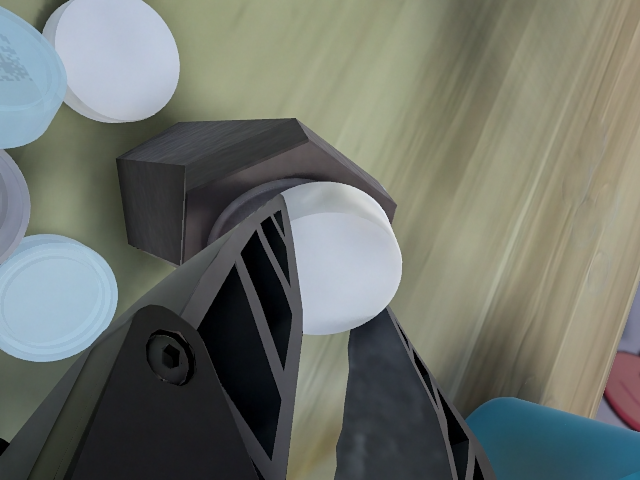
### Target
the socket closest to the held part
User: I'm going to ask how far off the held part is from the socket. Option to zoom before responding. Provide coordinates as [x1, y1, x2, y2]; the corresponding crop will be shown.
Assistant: [140, 50, 480, 390]
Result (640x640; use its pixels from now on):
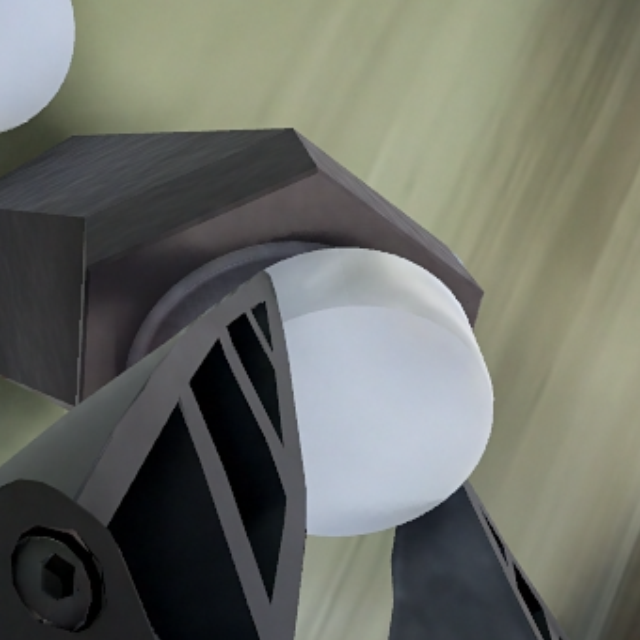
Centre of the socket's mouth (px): (281, 383)
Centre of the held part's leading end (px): (338, 368)
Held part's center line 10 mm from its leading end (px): (347, 420)
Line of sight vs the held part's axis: 35°
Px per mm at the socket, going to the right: 8.1
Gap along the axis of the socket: 5 mm
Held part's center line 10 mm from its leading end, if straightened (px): (359, 415)
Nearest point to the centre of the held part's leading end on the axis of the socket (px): (287, 403)
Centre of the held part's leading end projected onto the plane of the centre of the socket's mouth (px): (329, 349)
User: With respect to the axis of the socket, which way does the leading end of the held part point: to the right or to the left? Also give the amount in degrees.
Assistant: 8° right
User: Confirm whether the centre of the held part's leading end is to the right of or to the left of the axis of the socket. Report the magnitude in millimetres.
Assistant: 7 mm right
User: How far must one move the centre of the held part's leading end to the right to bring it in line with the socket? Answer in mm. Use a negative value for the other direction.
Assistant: -7
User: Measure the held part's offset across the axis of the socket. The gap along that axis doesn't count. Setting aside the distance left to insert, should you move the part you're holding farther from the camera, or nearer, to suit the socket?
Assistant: Farther
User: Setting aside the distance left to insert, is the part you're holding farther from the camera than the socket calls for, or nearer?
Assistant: Nearer
